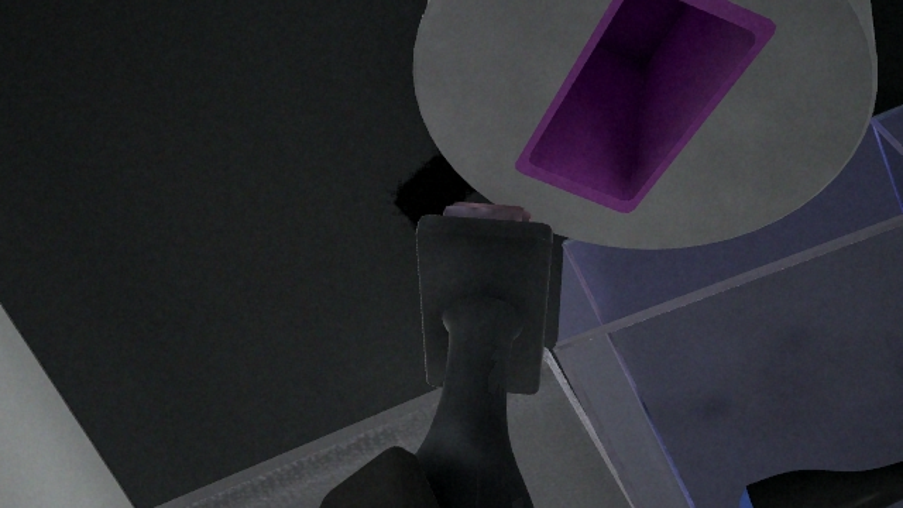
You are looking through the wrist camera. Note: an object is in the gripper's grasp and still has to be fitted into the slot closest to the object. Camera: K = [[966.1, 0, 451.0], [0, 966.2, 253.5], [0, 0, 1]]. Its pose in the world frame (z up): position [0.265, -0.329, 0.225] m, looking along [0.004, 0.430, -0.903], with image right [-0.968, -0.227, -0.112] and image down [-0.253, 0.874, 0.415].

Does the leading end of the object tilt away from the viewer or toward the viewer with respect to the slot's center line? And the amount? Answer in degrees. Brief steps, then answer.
If it were straight, the object would be seen about 53° from end-on
It's seen about 51° from end-on
Its tail end leans 53 - 51 = 2° toward the viewer, so its leading end points away from the viewer
Final answer: 2° away
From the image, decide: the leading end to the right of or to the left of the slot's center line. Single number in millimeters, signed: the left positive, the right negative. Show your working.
Leading end at [488, 277], slot at [632, 104]
Gap along the axis ≈ 23.6 mm
Pushed straight in, it lands at [512, 169]
Its miss has a component of 105.4 px to the left
Scale that way ≈ 6.25 px/mm
Offset = 105.4 / 6.25 = 16.9 mm
Final answer: 16.9
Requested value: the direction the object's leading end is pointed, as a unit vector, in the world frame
[0.08, -0.41, -0.91]
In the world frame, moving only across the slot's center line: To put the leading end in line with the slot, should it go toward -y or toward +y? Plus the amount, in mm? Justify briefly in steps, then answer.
Move to the right ≈ 16.9 mm, along [-0.99, -0.11, 0.05]
Move away from the viewer ≈ -18.4 mm, along [-0.12, 0.89, -0.44]
y: 16.9 × -0.11 + -18.4 × 0.89 = -18.2 mm
Final answer: 18.2 mm -y
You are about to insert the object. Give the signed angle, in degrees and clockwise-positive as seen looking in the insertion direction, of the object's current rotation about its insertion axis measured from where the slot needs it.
-20°
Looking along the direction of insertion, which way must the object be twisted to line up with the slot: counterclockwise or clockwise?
clockwise
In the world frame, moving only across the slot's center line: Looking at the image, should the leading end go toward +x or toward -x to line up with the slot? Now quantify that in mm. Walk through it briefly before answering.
Move to the right ≈ 16.9 mm, along [-0.99, -0.11, 0.05]
Move away from the viewer ≈ -18.4 mm, along [-0.12, 0.89, -0.44]
x: 16.9 × -0.99 + -18.4 × -0.12 = -14.5 mm
Final answer: 14.5 mm -x
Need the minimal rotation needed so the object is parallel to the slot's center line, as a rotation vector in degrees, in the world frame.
[-2, 4, -2]
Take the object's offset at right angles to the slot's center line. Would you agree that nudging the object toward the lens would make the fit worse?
No
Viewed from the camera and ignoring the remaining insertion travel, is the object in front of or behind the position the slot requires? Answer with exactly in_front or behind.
behind
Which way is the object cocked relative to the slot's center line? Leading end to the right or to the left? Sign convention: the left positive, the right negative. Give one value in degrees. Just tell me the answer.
5
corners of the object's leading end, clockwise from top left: [445, 198], [533, 204], [524, 344], [450, 338]
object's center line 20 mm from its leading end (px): [475, 386]
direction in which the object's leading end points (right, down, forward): [0.12, -0.75, 0.65]
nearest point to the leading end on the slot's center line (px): [617, 218]
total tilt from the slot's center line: 5°
